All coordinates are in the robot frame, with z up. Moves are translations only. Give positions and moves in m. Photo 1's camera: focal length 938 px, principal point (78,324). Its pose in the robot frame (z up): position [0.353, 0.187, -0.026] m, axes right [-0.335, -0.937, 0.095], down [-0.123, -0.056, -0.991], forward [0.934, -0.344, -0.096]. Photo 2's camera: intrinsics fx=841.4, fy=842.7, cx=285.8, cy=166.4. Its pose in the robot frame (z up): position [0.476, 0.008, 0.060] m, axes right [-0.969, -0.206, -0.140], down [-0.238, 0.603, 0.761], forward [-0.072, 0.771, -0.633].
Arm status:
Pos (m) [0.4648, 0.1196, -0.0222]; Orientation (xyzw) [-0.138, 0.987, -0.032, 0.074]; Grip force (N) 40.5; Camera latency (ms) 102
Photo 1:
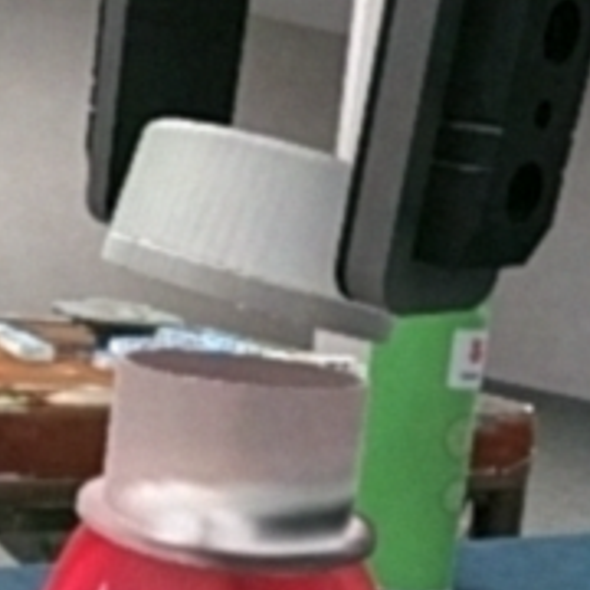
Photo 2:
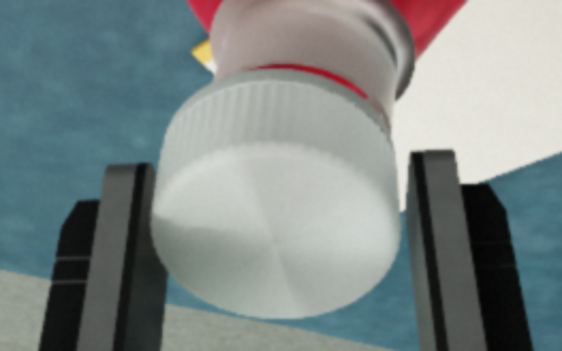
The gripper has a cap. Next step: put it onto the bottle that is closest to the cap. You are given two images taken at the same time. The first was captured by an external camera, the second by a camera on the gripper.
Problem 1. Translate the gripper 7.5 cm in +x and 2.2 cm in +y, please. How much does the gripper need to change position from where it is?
[0.0750, 0.0220, 0.0000]
